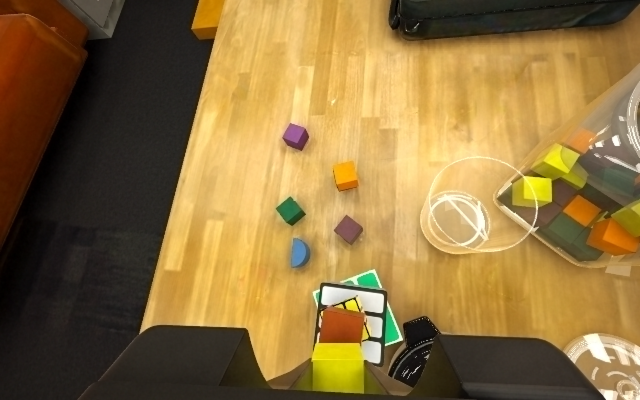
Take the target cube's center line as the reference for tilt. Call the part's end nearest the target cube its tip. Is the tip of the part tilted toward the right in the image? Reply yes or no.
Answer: no

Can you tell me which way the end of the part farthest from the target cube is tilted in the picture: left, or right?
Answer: Right

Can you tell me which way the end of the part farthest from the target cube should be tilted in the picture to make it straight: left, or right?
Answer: Left

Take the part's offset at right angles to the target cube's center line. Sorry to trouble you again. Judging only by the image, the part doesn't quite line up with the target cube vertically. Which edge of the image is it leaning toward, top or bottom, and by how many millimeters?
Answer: Bottom, 14.7 mm

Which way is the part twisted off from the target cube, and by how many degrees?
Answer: Counterclockwise, 10°

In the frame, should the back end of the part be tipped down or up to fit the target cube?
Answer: up

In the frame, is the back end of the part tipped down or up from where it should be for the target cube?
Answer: down

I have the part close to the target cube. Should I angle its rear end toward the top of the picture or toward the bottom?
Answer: Top

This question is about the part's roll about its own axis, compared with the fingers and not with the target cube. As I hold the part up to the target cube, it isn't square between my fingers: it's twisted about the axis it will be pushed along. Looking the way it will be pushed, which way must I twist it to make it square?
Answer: Clockwise
